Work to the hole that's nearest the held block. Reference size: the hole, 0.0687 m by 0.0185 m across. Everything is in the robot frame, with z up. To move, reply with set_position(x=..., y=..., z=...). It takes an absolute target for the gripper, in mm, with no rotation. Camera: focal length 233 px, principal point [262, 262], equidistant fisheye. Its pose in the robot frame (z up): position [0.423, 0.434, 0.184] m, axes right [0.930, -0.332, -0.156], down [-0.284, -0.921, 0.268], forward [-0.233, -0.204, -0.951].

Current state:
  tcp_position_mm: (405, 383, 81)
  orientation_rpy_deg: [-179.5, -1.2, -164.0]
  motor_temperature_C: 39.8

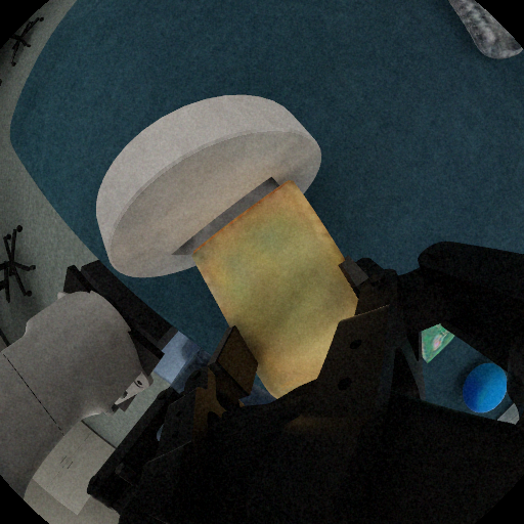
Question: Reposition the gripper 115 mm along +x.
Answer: set_position(x=520, y=383, z=81)
